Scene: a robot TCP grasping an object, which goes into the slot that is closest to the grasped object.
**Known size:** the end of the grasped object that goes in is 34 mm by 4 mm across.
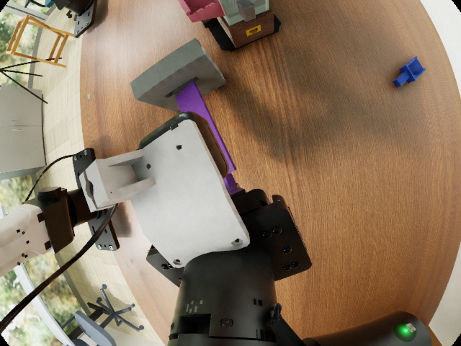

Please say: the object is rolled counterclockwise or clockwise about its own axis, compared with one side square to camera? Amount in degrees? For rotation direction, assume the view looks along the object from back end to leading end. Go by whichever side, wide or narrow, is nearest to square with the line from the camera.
Counterclockwise, 35.7°
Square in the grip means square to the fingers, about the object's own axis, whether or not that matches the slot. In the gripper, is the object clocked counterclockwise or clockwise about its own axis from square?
Counterclockwise
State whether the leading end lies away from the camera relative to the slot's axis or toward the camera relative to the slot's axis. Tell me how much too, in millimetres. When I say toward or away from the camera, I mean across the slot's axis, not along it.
Hard to tell from this view: somewhere between 10 mm toward and 2 mm away. A closer look or another angle would help.
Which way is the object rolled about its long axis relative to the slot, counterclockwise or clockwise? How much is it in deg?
Counterclockwise, 19.7°
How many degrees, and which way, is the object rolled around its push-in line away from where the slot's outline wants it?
19.7° counterclockwise.
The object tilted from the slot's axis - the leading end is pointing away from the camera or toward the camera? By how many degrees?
Away, 6.7°
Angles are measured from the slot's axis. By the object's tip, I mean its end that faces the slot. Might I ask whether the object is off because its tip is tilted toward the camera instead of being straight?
No
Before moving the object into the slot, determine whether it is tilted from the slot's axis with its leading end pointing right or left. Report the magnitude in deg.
Right, 0.2°
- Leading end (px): (184, 88)
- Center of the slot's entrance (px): (181, 87)
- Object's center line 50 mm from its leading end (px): (199, 123)
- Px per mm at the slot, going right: 0.8
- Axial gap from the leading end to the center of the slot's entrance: 3 mm
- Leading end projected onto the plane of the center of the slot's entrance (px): (183, 86)
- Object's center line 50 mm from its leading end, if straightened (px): (200, 124)
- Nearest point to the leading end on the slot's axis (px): (182, 89)
